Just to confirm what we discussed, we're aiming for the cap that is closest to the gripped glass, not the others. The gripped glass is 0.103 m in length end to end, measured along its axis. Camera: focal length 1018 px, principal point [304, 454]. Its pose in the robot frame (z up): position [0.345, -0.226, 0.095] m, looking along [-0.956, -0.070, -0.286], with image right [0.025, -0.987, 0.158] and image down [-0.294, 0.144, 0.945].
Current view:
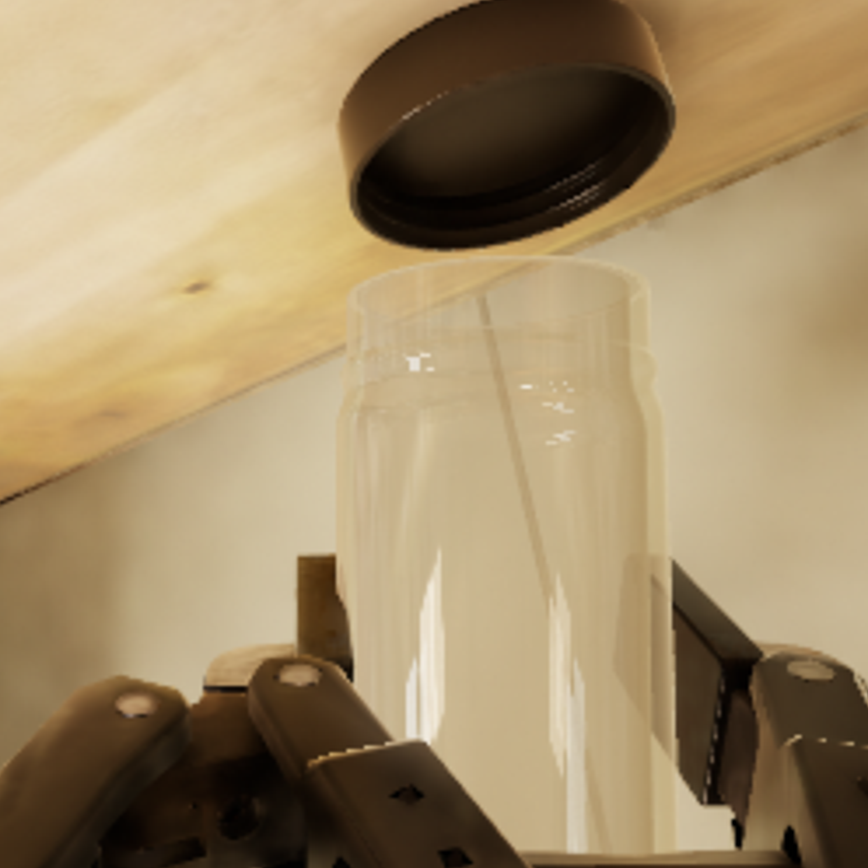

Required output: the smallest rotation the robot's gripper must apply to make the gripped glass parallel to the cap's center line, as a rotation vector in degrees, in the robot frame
[9, 12, 0]

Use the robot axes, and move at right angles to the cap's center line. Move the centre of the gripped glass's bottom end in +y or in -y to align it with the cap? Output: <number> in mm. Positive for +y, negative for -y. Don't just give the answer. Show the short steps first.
Move right ≈ 6.6 mm, along [0.31, -0.95, 0.00]
Move away from the camera ≈ 0.2 mm, along [-0.95, -0.31, 0.00]
y: 6.6 × -0.95 + 0.2 × -0.31 = -6.3 mm
Answer: -6.3

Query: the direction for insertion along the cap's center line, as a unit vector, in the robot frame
[0.00, 0.00, -1.00]

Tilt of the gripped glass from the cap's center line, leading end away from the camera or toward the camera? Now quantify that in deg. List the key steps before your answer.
If it were straight, the gripped glass would be seen about 67° from end-on
It's seen about 76° from end-on
Its rear end leans 76 - 67 = 9° away from the camera, so its leading end points toward the camera
Answer: Toward, 9°

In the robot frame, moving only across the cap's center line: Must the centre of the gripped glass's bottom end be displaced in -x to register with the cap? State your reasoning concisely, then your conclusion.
Move right ≈ 6.6 mm, along [0.31, -0.95, 0.00]
Move away from the camera ≈ 0.2 mm, along [-0.95, -0.31, 0.00]
x: 6.6 × 0.31 + 0.2 × -0.95 = 1.9 mm
Answer: No

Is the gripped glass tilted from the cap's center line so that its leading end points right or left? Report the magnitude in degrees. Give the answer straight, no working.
Right, 12°

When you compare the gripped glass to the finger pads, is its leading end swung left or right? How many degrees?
0°

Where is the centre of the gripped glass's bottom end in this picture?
[493, 296]

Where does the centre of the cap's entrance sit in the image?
[509, 171]

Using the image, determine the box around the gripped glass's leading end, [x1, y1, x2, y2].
[346, 253, 649, 328]

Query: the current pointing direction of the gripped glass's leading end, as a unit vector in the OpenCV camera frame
[0.00, -1.00, 0.09]

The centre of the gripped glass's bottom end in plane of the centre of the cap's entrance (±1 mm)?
No

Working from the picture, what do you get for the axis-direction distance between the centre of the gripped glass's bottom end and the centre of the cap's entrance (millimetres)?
19.8 mm

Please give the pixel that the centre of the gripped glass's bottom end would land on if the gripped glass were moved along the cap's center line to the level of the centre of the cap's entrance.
[467, 182]

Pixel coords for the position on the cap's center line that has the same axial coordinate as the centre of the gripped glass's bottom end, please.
[537, 285]

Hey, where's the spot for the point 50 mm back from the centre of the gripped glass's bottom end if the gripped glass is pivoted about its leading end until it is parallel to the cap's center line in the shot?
[570, 625]
